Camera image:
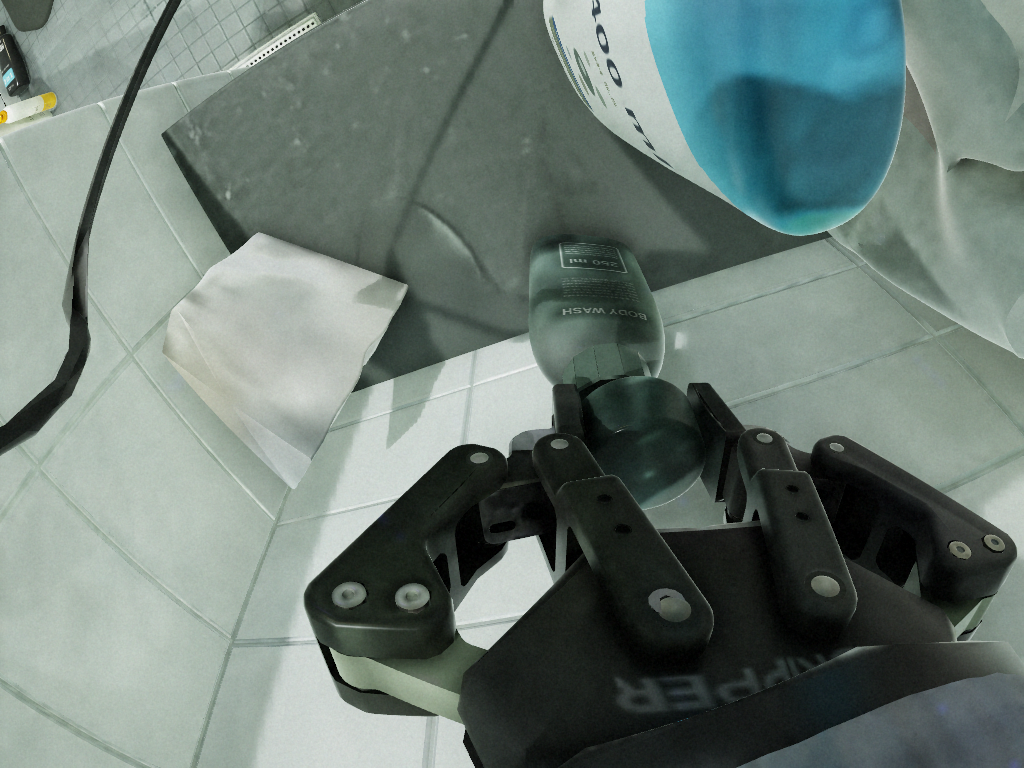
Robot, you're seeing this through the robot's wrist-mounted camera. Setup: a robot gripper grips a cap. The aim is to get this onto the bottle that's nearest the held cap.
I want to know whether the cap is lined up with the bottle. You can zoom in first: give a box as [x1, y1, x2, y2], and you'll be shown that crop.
[440, 250, 710, 520]
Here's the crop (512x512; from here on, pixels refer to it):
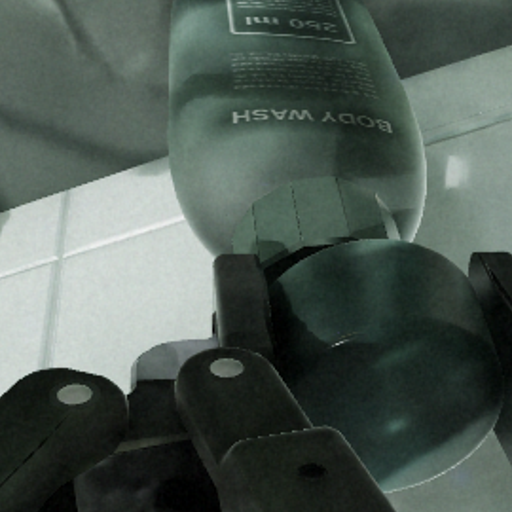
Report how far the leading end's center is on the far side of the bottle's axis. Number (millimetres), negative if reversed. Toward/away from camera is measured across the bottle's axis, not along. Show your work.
Leading end at [365, 321], bottle at [326, 309]
Gap along the axis ≈ 14.4 mm
Pushed straight on, it lands at [352, 269]
Its miss has a component of 34.0 px toward the camera
Scale that way ≈ 4.31 px/mm
Offset = 34.0 / 4.31 = 7.9 mm
Answer: -7.9
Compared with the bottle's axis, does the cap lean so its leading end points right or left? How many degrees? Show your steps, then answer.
Leading end at [365, 321]
20 mm back along its center line: [385, 405]
If it were straight, that would be at [385, 407]
The difference has a component of 0.6 px right
At about 6.6 px/mm, that's 0.6 / 6.6 = 0.1 mm
Its tail end leans asin(0.1 / 20) = 0° that way
Answer: 0 degrees
